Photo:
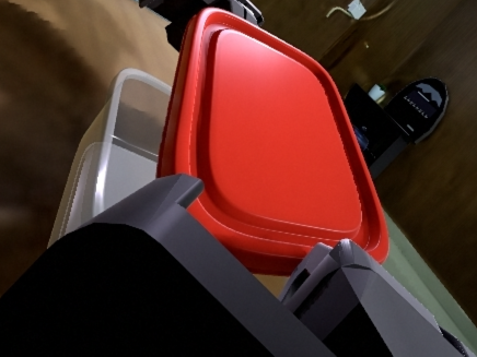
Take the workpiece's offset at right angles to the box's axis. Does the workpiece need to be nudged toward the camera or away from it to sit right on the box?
Away from it
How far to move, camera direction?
5 mm away from the camera.
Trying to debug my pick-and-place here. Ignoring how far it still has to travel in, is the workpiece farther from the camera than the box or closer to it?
Closer
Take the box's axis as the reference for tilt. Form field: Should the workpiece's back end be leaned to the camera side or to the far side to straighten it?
The back end should be leaned 20° to the far side.
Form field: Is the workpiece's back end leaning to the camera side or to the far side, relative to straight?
The back end leans 20° to the camera side.
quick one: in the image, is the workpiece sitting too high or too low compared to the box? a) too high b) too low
b
